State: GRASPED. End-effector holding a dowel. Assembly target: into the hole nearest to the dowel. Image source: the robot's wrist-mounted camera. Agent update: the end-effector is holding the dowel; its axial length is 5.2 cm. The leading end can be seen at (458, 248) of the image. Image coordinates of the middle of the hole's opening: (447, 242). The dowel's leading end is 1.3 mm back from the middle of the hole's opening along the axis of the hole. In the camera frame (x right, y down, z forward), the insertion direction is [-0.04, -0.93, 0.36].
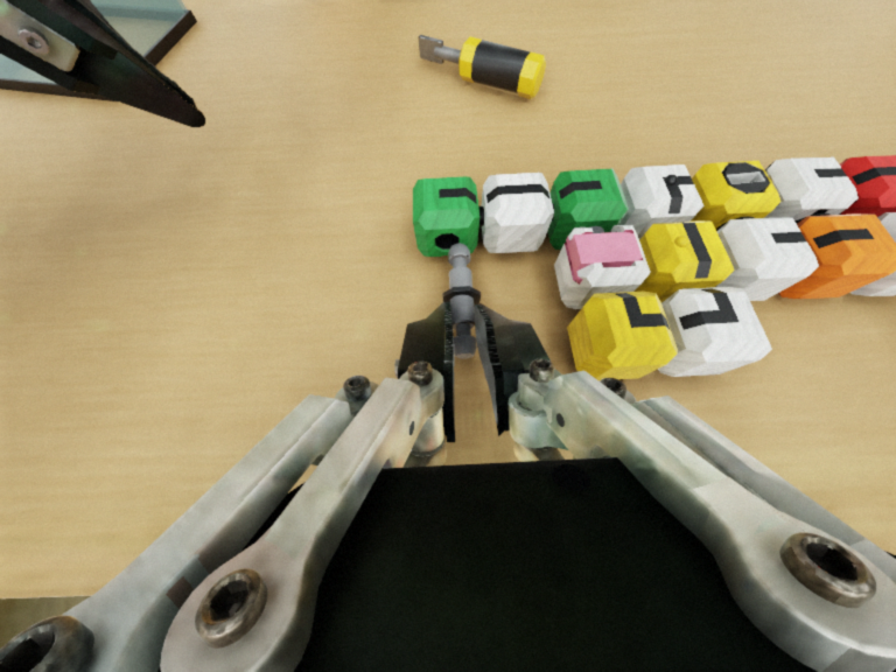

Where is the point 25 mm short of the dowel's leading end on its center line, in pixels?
(461, 296)

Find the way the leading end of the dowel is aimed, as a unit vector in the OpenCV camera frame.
[-0.03, -0.93, 0.38]

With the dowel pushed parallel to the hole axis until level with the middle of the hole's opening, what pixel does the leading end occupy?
(458, 245)

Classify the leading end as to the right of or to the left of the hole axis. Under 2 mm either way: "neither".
Right

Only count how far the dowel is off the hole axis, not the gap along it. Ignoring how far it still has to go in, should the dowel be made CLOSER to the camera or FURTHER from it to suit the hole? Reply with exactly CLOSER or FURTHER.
CLOSER

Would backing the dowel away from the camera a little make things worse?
Yes
